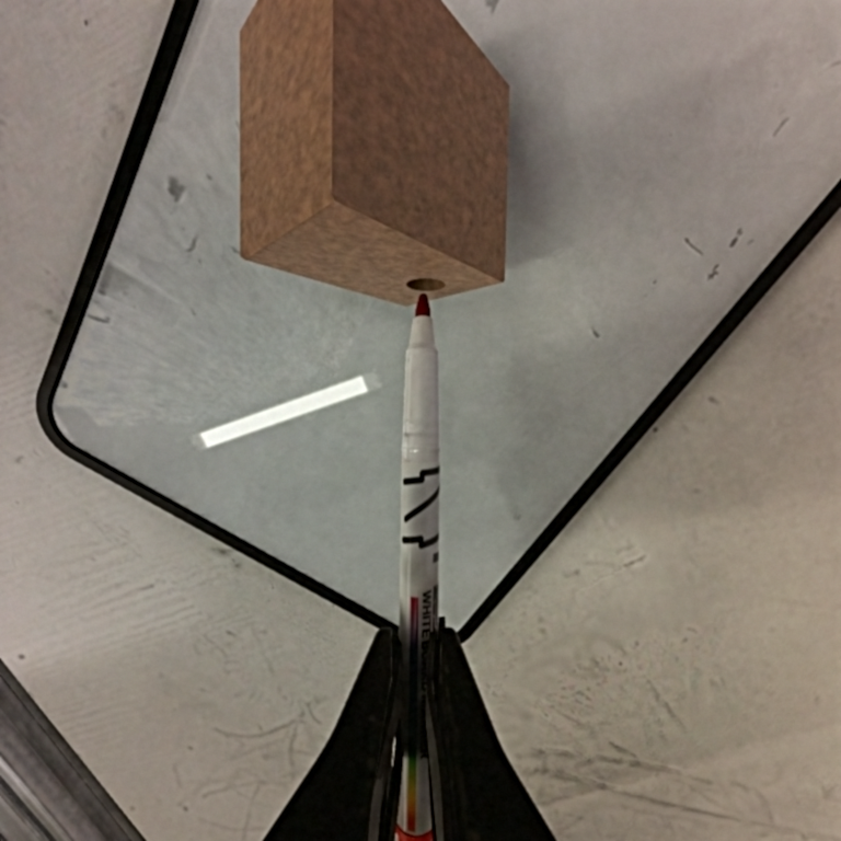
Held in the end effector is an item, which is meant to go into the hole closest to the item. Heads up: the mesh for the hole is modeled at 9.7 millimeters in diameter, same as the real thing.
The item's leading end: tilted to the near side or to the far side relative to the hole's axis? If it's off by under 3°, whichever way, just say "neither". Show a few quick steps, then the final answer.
If it were straight, the item would be seen about 73° from end-on
It's seen about 67° from end-on
Its tail end leans 73 - 67 = 6° to the near side, so its leading end points to the far side
=> far side

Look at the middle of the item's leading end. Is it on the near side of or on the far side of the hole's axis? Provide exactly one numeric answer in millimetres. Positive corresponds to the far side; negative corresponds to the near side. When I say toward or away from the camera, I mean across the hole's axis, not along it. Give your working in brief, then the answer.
Leading end at (423, 293), hole at (425, 285)
Gap along the axis ≈ 2.2 mm
Pushed straight in, it lands at (423, 285)
Its miss has a component of 0.1 px to the far side
Scale that way ≈ 1.32 px/mm
Offset = 0.1 / 1.32 = 0.1 mm
=> 0.1

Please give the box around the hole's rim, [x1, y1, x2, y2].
[406, 278, 445, 291]

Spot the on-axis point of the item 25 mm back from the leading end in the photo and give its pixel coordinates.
(421, 393)

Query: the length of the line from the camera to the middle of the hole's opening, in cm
9.7 cm

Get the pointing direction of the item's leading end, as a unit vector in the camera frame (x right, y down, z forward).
[0.01, -1.00, 0.06]

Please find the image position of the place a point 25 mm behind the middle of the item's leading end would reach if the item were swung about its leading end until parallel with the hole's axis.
(421, 394)
